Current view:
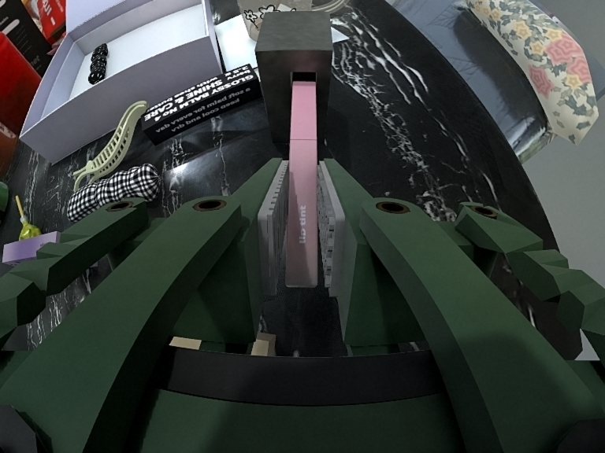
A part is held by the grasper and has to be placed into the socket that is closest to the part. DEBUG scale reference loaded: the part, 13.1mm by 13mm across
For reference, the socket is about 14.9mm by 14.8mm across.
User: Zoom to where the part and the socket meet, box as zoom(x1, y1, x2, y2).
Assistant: zoom(260, 50, 370, 160)
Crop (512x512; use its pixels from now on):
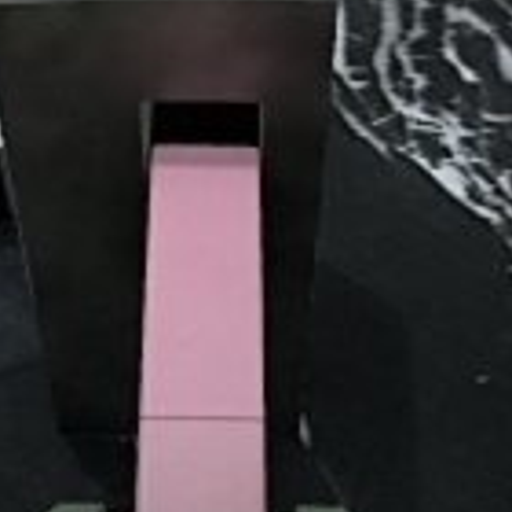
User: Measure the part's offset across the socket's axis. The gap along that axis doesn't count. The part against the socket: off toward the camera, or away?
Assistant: away
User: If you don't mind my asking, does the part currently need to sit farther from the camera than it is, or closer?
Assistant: closer
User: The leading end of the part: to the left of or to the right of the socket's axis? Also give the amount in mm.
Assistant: right, 0.5 mm
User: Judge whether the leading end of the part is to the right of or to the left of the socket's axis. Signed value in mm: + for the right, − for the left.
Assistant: 0.5
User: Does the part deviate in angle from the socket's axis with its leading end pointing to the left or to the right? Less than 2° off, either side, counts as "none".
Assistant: none
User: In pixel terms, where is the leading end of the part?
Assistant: [204, 179]
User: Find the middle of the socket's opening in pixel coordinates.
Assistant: [202, 144]
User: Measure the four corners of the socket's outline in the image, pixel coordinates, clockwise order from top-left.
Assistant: [139, 101], [263, 102], [260, 186], [145, 185]
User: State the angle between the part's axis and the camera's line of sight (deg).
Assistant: 44°
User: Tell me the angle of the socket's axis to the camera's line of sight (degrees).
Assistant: 42°
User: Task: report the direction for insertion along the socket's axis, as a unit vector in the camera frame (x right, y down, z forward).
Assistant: [0.03, -0.96, 0.29]
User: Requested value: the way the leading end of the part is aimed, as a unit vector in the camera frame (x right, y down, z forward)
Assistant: [0.01, -0.96, 0.28]
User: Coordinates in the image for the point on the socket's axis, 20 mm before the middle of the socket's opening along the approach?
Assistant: [198, 257]
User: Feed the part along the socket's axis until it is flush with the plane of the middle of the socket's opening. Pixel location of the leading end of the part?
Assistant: [205, 171]
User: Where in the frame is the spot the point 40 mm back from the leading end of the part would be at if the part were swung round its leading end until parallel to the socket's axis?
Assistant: [196, 429]
